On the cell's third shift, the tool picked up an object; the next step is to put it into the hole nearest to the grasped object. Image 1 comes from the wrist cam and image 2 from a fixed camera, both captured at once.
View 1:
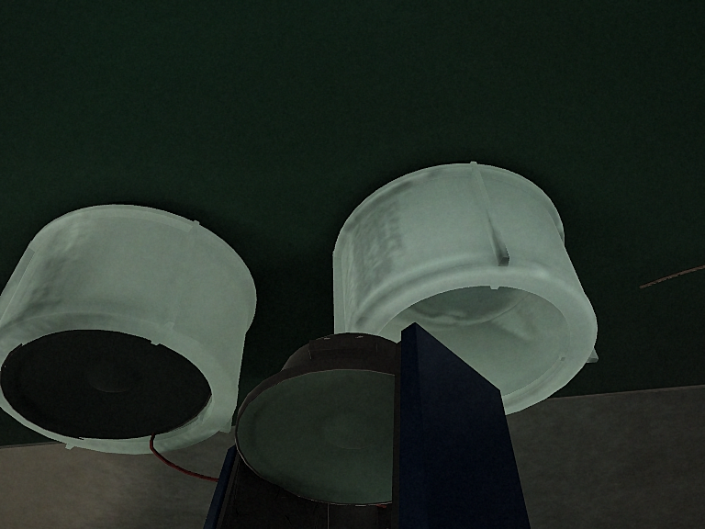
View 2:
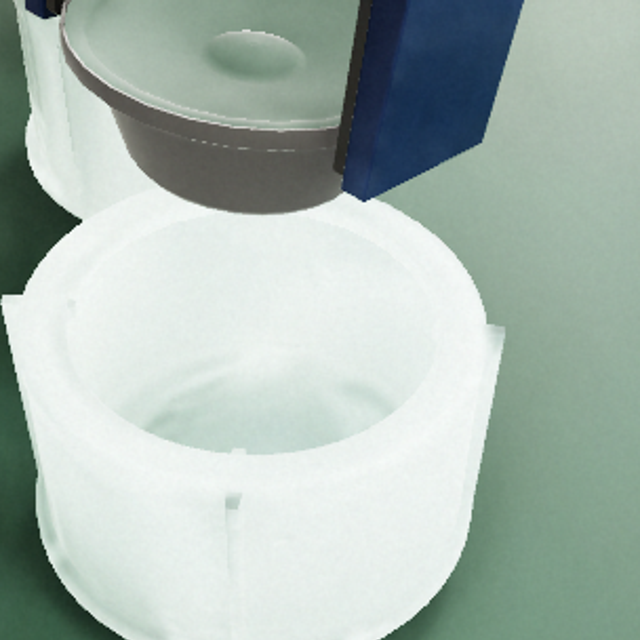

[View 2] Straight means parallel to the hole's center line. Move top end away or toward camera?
toward
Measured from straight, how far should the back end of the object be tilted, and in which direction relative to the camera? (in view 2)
4°, toward the camera
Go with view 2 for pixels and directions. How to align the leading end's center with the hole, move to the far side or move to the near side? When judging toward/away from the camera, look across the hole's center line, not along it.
near side
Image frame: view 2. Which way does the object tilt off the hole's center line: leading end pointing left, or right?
left
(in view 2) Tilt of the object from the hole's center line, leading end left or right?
left
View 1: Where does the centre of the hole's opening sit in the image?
[469, 357]
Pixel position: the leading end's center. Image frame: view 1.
[354, 375]
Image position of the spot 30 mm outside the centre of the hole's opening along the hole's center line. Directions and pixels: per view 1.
[495, 470]
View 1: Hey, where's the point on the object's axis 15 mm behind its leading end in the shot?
[352, 428]
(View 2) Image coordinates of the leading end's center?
[247, 157]
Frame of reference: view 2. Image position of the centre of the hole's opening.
[255, 313]
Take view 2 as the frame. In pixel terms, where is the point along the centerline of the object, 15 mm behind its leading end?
[253, 61]
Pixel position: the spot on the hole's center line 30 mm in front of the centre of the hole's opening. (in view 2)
[252, 118]
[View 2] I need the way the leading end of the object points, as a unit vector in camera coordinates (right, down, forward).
[-0.13, 0.68, 0.72]
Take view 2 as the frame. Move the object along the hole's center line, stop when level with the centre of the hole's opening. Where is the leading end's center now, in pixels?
[248, 180]
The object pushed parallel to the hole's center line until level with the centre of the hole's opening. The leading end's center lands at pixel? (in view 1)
[353, 362]
